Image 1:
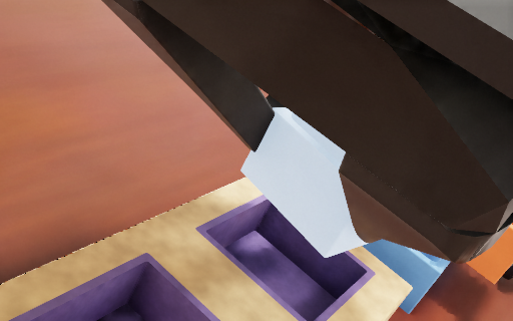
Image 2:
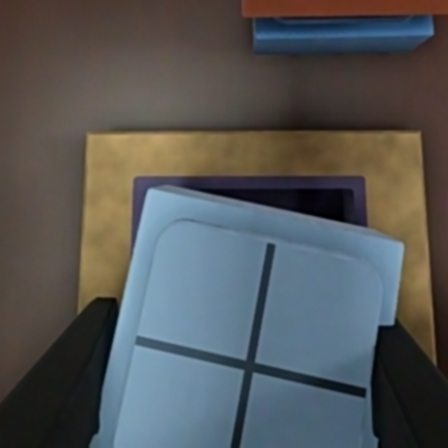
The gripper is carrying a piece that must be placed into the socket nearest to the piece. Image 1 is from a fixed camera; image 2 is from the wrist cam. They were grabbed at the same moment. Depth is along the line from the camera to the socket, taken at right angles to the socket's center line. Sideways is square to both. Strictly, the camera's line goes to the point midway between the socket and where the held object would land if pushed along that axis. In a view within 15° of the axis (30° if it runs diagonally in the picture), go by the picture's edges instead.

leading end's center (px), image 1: [319, 202]
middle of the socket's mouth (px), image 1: [290, 252]
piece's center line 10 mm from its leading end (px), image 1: [338, 172]
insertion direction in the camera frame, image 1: [-0.41, 0.78, 0.48]
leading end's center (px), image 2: [249, 323]
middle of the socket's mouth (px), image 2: [250, 301]
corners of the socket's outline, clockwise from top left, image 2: [145, 188], [353, 188], [363, 423], [138, 423]
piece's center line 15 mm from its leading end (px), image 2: [249, 347]
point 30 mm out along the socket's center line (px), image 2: [251, 341]
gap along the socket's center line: 17.7 mm
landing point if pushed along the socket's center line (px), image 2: [248, 302]
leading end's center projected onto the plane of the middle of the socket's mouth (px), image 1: [289, 251]
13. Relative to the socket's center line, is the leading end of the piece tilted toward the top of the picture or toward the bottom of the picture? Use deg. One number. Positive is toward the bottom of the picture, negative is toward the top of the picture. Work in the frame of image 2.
0
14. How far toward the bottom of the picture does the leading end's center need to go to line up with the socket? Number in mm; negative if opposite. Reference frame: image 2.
-0.1
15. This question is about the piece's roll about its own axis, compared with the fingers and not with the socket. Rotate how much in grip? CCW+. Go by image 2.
+11°
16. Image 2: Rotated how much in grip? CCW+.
-11°
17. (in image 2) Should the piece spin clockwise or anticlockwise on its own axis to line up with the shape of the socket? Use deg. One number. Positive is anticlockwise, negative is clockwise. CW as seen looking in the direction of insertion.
12
